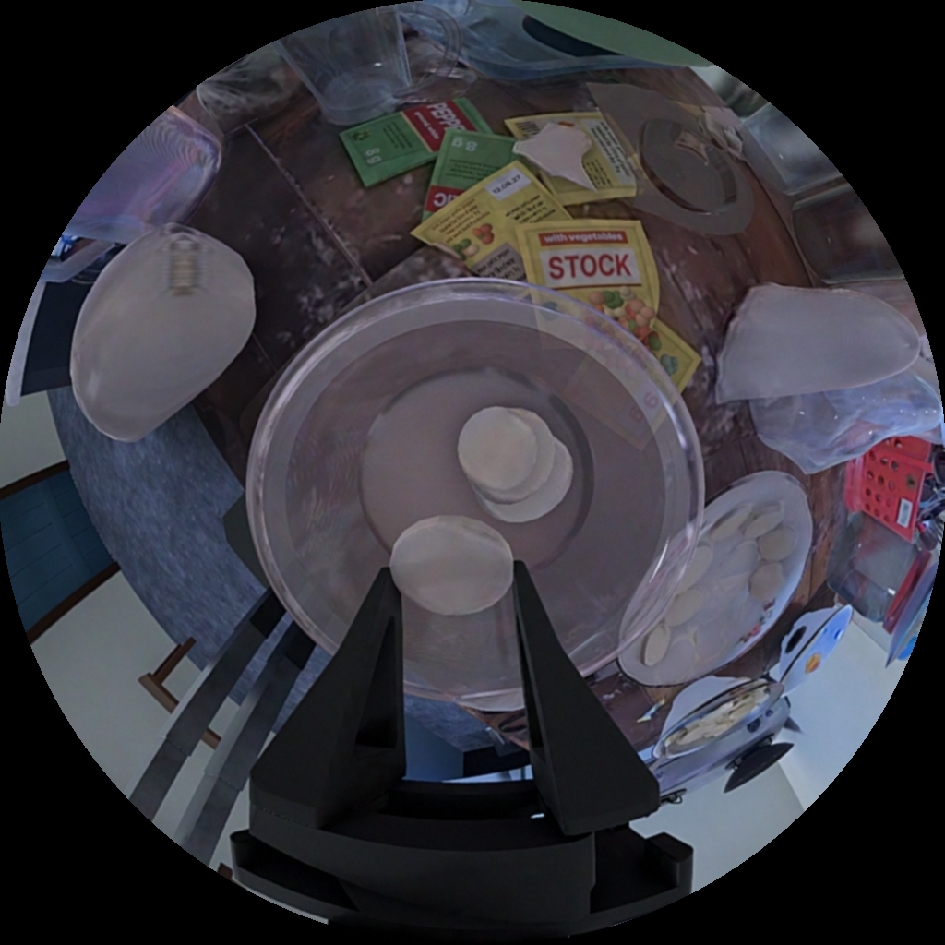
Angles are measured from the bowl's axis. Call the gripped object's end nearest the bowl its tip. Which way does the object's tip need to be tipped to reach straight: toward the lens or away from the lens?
Away from the lens, by 9°.
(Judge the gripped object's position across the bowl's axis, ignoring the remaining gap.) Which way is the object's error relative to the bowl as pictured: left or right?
Left
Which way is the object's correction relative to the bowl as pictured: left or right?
Right
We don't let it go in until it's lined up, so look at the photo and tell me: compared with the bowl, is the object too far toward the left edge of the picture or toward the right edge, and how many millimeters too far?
Toward the left edge, 7.6 mm
